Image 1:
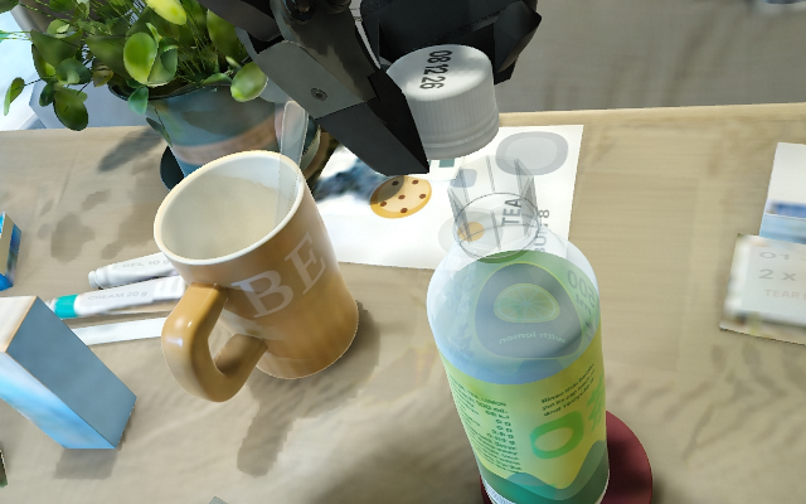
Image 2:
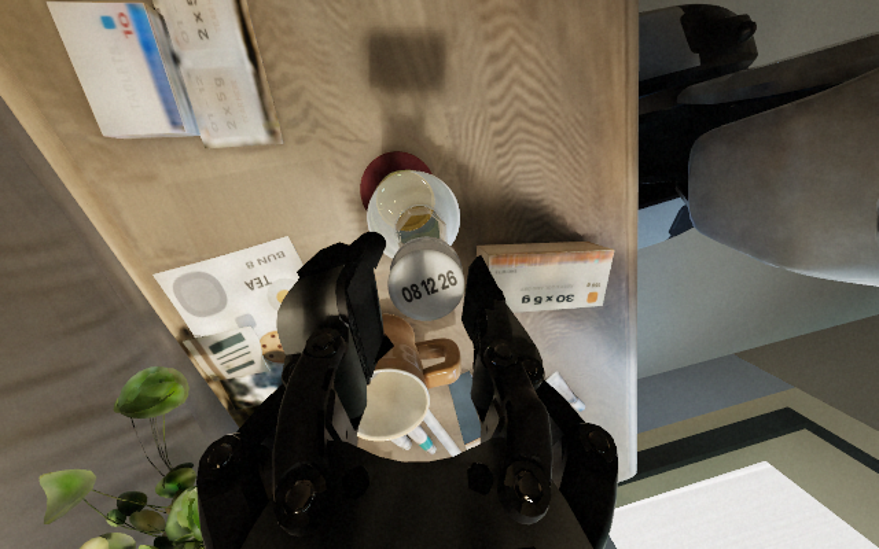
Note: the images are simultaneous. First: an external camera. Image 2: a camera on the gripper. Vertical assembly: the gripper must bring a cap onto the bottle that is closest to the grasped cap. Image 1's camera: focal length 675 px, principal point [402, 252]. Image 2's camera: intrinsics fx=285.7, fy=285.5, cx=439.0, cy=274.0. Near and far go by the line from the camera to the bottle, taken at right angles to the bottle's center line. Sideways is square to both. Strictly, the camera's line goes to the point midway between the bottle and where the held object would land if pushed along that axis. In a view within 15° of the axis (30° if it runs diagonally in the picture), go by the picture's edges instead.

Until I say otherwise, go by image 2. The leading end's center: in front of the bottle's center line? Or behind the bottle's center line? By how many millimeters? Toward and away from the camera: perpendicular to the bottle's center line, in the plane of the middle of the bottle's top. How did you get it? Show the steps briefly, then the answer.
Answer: Image 2: leading end at [426, 270], bottle at [422, 237]
Image 1: leading end at [446, 131], bottle at [489, 182]
Let g be the gap along the axis, d the offset away from image 2's camera, and s the offset to the right in image 2
s ≈ -4.7 mm
In image 2 it looks 14.3 mm out along the axis: 0.24 g + 0.97 d + 0.07 s = 14.3
In image 1 it looks 17.6 mm out along the axis: 0.75 g + 0.12 d - 0.66 s = 17.6
Solving: g = 17.6 mm, d = 10.7 mm
Final answer: 10.7 mm behind
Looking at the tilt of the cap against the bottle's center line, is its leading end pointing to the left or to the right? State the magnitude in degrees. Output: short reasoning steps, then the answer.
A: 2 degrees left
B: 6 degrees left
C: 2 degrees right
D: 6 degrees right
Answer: Leading end at [426, 270]
20 mm back along its center line: [426, 286]
If it were straight, that would be at [432, 287]
The difference has a component of 5.3 px to the left
At about 2.55 px/mm, that's 5.3 / 2.55 = 2.1 mm
Its tail end leans asin(2.1 / 20) = 6° that way, so its leading end points to the right
Final answer: D
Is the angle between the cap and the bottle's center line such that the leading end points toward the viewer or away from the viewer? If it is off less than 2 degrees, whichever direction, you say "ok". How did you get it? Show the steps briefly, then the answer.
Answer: Leading end at [426, 270]
20 mm back along its center line: [426, 286]
If it were straight, that would be at [432, 287]
The difference has a component of 2.7 px toward the viewer
At about 2.34 px/mm, that's 2.7 / 2.34 = 1.2 mm
Its tail end leans asin(1.2 / 20) = 3° that way, so its leading end points away from the viewer
Final answer: away
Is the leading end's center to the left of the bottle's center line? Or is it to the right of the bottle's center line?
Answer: left
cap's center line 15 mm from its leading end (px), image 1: [439, 86]
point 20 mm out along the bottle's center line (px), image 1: [479, 131]
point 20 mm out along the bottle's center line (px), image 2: [427, 246]
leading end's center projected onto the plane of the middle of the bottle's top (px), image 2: [422, 259]
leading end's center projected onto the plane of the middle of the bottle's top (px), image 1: [456, 175]
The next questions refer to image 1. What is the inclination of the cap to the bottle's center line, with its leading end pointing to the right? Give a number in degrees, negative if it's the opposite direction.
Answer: -4
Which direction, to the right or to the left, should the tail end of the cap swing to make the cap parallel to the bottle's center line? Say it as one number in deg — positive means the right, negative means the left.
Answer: -4
